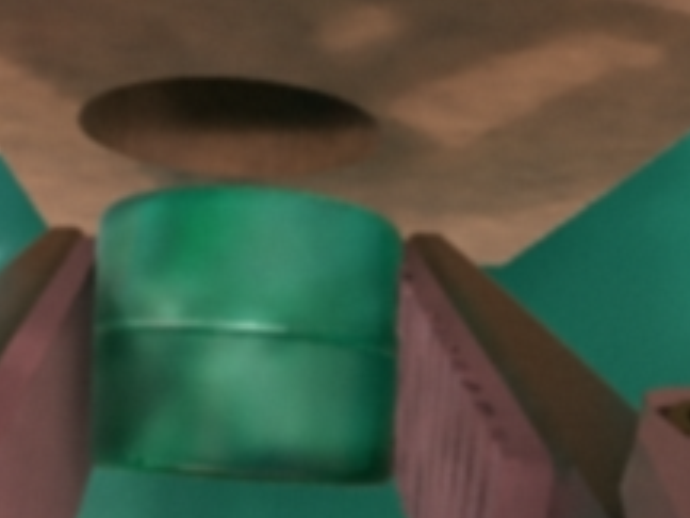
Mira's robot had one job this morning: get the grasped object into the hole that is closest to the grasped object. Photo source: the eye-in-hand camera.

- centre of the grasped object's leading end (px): (251, 222)
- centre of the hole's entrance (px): (231, 133)
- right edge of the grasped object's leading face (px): (401, 234)
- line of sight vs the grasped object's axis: 77°
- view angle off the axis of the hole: 71°
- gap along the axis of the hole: 10.6 mm
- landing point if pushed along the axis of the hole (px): (257, 126)
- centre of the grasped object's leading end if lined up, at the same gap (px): (225, 226)
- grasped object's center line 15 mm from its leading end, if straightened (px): (243, 365)
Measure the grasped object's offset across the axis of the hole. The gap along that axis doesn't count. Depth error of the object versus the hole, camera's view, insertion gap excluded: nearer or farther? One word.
nearer
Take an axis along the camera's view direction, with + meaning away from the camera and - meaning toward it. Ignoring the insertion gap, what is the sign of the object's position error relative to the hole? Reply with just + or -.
-
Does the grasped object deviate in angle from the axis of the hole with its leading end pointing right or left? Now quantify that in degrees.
0°
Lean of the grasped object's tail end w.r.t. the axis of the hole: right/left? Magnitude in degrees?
0°
